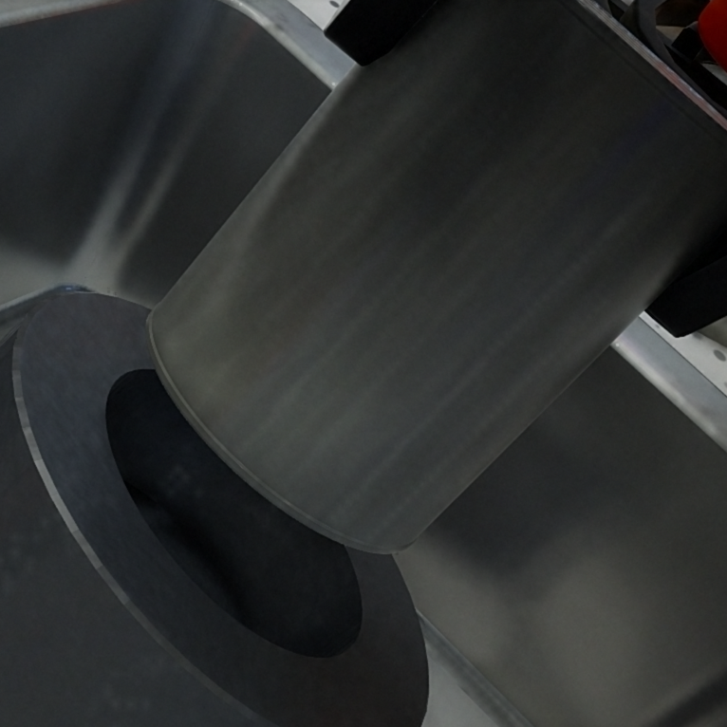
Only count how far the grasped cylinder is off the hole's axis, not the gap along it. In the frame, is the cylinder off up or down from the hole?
up
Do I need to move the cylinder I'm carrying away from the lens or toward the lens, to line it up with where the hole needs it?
I need to move it away from the lens.
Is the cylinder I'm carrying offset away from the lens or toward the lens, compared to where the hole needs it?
It's offset toward the lens.
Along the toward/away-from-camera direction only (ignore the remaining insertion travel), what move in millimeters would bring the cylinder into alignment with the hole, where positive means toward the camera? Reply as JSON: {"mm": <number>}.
{"mm": -2.4}
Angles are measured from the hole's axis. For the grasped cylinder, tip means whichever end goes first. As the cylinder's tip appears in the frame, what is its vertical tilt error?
Tip tilted down
